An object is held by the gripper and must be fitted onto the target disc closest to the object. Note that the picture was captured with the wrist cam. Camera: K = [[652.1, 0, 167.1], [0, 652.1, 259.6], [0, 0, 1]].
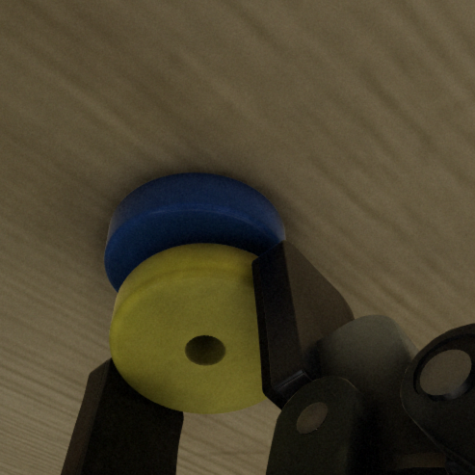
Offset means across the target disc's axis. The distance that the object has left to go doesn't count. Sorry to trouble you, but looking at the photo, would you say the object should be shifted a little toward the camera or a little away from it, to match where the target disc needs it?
toward
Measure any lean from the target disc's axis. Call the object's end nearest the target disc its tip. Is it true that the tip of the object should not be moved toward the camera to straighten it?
No
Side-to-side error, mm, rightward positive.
2.5 mm
